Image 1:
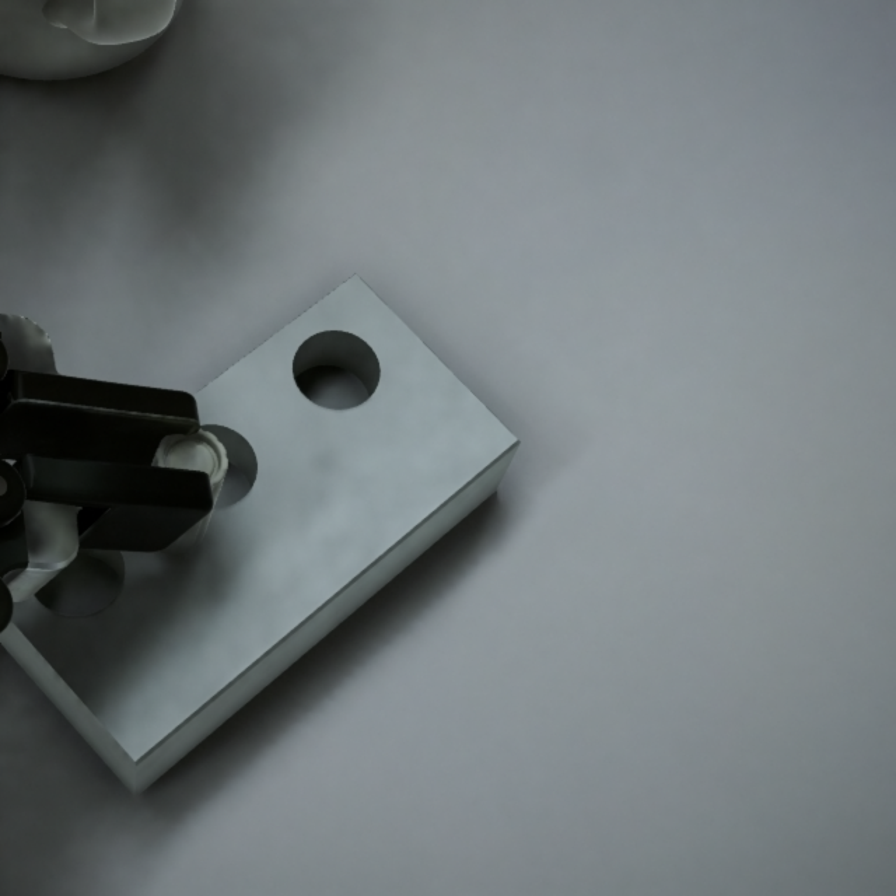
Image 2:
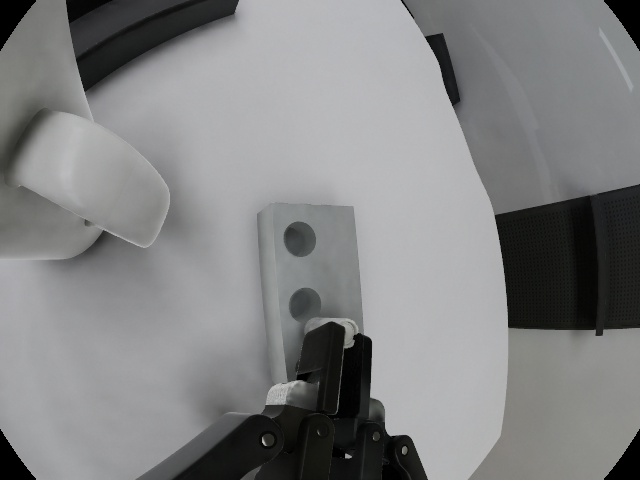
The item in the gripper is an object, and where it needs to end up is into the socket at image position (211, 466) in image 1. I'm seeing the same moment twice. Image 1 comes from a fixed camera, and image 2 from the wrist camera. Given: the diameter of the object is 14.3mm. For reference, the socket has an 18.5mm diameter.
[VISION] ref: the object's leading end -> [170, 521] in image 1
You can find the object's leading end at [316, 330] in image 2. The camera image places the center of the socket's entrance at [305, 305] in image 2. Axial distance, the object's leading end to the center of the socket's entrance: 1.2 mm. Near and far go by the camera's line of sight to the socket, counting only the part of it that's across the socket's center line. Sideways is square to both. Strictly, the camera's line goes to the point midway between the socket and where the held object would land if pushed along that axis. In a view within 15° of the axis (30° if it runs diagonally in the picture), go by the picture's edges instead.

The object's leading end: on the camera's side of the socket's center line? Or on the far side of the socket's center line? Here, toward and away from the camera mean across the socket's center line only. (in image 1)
Camera's side
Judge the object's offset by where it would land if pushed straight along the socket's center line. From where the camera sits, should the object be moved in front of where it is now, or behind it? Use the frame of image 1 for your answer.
behind
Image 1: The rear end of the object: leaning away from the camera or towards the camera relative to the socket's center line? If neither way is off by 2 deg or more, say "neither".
Away
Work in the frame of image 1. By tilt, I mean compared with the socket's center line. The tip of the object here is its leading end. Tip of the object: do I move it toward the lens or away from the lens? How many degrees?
Away from the lens, 4.6°
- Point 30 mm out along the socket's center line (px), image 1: [218, 404]
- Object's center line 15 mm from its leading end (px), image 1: [182, 488]
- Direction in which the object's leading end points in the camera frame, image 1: [-0.28, 0.45, 0.85]
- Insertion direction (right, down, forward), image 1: [-0.17, 0.40, 0.90]
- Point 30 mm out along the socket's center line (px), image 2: [337, 312]
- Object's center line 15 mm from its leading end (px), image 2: [331, 332]
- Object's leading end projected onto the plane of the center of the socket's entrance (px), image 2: [315, 330]
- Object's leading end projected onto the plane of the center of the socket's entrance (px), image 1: [170, 524]
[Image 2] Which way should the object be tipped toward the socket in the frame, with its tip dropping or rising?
rising
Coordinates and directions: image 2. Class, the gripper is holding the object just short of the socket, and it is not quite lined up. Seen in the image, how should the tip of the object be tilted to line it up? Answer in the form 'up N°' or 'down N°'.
up 7.6°
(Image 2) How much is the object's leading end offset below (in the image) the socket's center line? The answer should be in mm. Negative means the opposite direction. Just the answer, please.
11.0
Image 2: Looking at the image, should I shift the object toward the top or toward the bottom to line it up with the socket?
Shift it toward the top of the image.
